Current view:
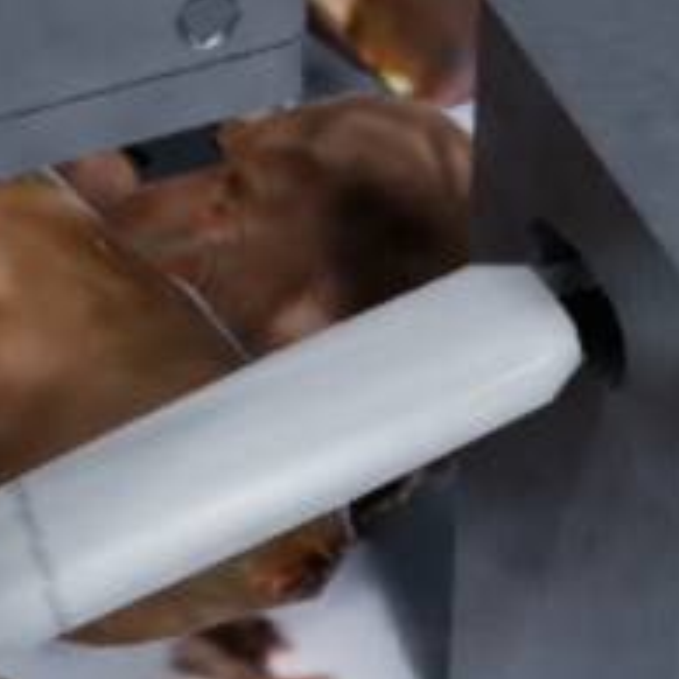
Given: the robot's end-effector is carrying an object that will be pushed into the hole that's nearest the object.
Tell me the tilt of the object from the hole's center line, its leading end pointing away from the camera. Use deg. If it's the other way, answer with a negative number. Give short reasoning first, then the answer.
If it were straight, the object would be seen about 70° from end-on
It's seen about 82° from end-on
Its tail end leans 82 - 70 = 12° away from the camera, so its leading end points towards the camera
=> -12

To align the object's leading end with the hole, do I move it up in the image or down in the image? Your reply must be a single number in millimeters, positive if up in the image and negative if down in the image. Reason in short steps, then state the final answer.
Leading end at [562, 307], hole at [576, 304]
Gap along the axis ≈ 1.6 mm
Pushed straight in, it lands at [577, 303]
Its miss has a component of 0.6 px up in the image
Scale that way ≈ 9.98 px/mm
Offset = 0.6 / 9.98 = 0.1 mm
=> -0.1

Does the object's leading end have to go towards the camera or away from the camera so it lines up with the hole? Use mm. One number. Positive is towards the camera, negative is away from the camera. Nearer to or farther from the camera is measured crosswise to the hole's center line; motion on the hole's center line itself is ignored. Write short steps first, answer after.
Leading end at [562, 307], hole at [576, 304]
Gap along the axis ≈ 1.6 mm
Pushed straight in, it lands at [577, 303]
Its miss has a component of 0.4 px towards the camera
Scale that way ≈ 3.4 px/mm
Offset = 0.4 / 3.4 = 0.1 mm
=> -0.1

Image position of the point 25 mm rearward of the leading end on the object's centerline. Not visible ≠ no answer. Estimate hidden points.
[338, 412]

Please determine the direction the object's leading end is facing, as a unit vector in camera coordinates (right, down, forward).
[0.90, -0.41, 0.14]

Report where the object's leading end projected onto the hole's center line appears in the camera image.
[562, 308]
